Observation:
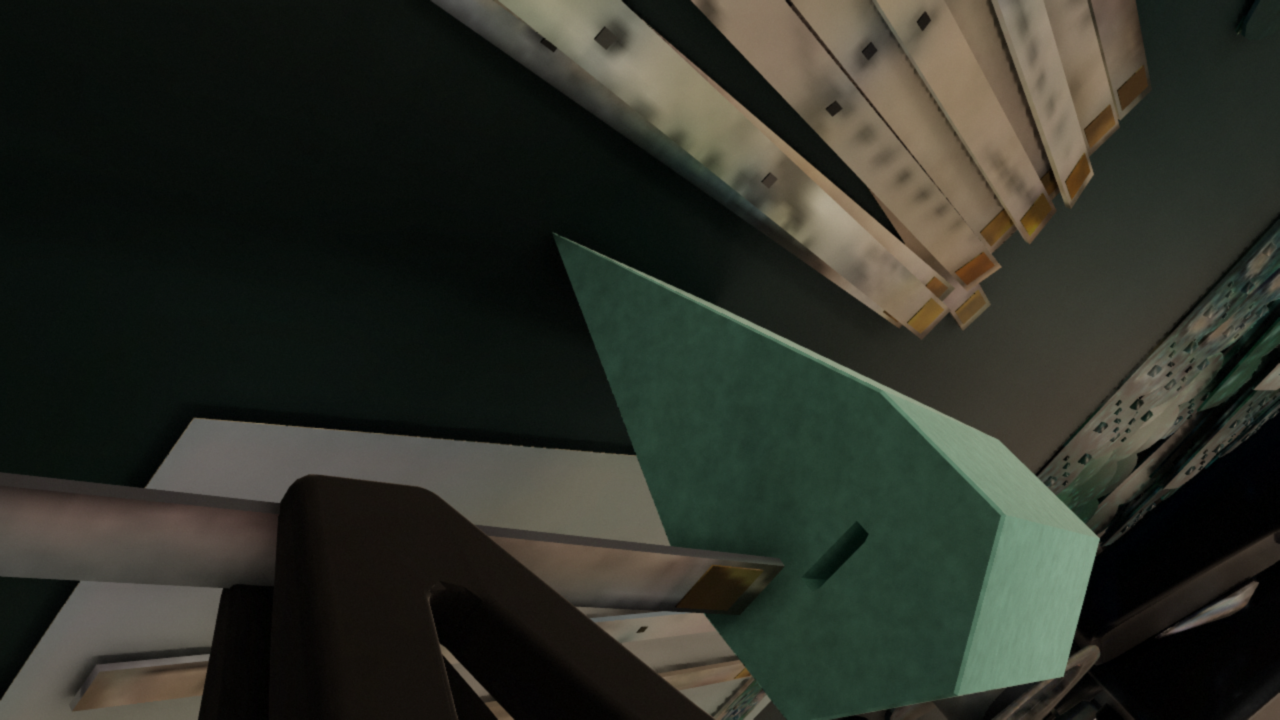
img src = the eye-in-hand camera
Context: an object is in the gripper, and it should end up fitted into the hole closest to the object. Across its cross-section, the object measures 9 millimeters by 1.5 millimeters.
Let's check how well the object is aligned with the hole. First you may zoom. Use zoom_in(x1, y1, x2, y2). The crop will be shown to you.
zoom_in(630, 390, 960, 720)
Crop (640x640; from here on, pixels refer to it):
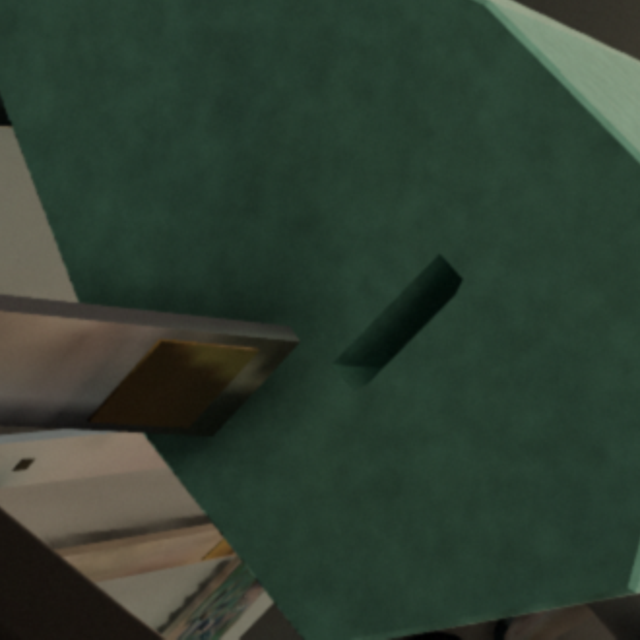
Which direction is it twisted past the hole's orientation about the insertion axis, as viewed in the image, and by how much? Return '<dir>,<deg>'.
clockwise,2
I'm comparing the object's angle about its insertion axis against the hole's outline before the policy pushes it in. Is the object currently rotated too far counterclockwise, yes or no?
No.
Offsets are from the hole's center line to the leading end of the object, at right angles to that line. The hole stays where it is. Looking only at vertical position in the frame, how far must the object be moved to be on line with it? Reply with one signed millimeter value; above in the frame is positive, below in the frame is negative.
+4 mm
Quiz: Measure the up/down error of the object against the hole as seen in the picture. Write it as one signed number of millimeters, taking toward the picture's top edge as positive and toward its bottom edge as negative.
-4 mm
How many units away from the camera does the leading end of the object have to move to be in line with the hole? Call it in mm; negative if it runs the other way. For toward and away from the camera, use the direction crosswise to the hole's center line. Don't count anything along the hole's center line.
-9
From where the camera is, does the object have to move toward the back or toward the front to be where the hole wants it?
front
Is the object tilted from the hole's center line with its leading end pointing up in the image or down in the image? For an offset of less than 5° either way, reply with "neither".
neither
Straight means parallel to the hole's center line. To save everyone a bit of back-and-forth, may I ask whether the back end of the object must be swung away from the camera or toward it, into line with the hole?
Toward
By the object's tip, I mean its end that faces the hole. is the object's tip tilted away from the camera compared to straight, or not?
no
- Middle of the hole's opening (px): (398, 324)
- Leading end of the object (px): (250, 381)
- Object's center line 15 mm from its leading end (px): (95, 369)
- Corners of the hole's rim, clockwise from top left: (439, 253), (466, 283), (356, 395), (331, 364)
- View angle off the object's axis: 37°
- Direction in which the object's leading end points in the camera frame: [0.68, 0.18, 0.72]
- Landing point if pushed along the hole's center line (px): (263, 382)
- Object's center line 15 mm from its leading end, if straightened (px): (136, 376)
